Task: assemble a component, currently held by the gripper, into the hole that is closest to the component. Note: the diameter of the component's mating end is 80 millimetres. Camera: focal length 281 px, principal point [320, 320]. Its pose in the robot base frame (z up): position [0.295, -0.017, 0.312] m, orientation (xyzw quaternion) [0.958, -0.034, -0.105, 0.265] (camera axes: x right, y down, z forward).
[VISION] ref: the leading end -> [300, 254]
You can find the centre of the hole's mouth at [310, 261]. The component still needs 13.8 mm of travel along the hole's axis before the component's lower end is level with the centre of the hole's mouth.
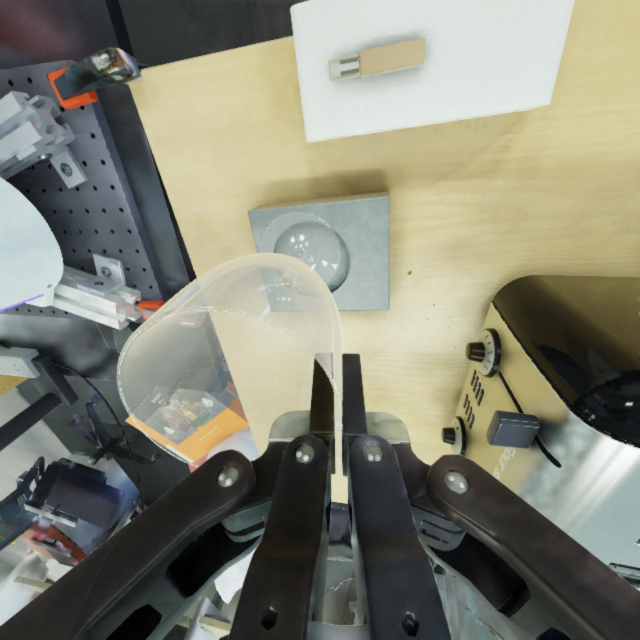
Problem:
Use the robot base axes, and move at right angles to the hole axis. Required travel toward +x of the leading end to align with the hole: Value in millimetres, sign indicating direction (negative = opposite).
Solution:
6
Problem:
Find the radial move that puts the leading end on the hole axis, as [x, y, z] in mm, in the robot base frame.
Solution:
[6.1, -13.1, 0.0]
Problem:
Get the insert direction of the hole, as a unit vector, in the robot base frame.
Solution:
[0.00, 0.00, -1.00]
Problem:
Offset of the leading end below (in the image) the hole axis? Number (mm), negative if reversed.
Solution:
-12
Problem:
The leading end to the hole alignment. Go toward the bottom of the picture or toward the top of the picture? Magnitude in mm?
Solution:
Down, 12 mm
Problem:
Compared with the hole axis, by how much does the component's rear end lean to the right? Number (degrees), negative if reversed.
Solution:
7
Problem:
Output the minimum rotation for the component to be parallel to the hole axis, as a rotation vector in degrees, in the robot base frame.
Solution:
[3, -8, 0]
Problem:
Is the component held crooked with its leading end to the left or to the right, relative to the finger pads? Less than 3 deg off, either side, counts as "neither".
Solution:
neither
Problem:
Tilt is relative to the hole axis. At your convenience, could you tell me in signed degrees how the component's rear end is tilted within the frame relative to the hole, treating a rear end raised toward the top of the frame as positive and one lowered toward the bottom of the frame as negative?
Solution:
+4°
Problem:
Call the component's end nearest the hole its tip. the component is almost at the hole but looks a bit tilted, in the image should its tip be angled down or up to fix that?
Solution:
its tip should be angled up.
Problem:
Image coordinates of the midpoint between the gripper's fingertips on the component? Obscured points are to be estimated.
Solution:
[337, 370]
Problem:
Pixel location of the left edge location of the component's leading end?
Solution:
[260, 253]
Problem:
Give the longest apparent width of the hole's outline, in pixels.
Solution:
79 px
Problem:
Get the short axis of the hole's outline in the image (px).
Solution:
73 px
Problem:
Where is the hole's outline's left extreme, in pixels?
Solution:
[273, 259]
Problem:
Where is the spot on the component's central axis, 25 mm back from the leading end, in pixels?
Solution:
[296, 261]
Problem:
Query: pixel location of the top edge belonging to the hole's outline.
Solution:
[310, 221]
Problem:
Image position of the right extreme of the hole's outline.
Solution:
[349, 264]
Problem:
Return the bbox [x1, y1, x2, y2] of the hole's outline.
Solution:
[273, 221, 349, 297]
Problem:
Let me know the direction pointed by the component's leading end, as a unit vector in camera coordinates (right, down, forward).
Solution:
[0.06, -0.47, 0.88]
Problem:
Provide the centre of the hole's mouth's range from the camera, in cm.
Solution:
30.4 cm
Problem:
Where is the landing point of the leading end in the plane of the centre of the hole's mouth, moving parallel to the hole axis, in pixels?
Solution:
[303, 250]
